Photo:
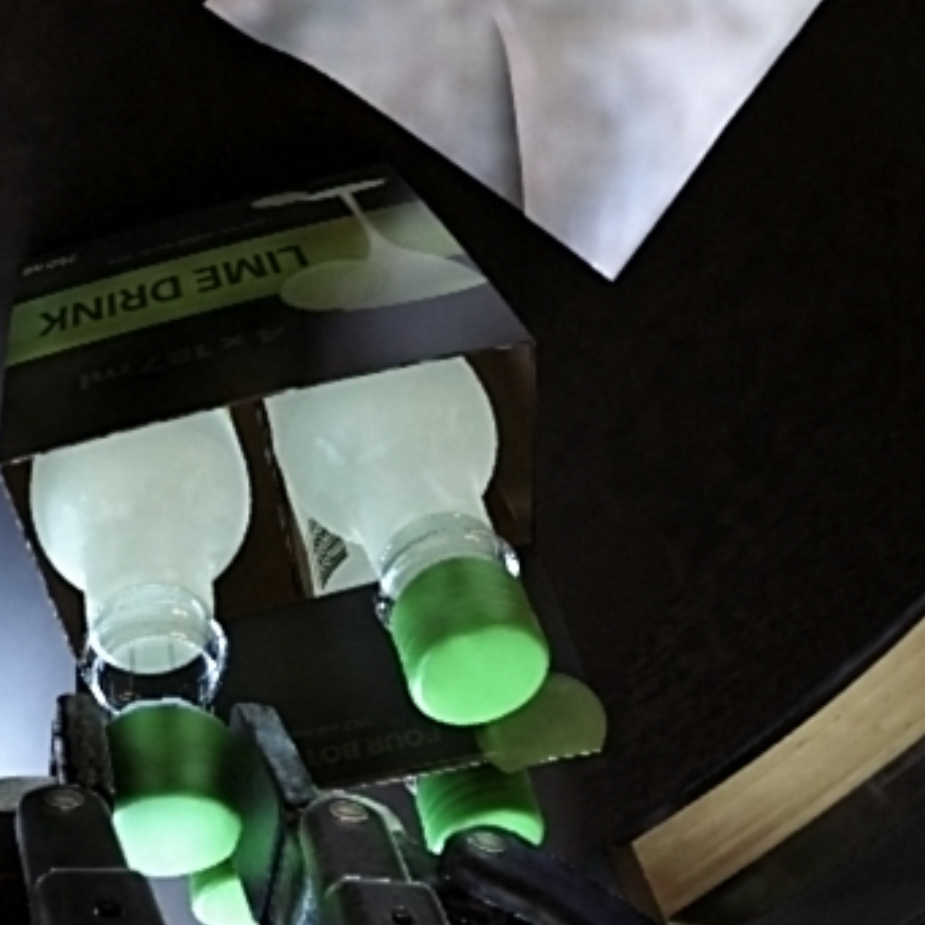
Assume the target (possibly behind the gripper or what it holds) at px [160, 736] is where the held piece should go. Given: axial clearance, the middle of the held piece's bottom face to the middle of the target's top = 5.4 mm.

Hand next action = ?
Move the held piece 2 mm away from the camera. Then guide it straight on.
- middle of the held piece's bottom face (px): (162,751)
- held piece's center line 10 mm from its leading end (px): (165,798)
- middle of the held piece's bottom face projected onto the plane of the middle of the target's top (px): (160,727)
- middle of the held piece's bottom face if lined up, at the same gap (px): (162,760)
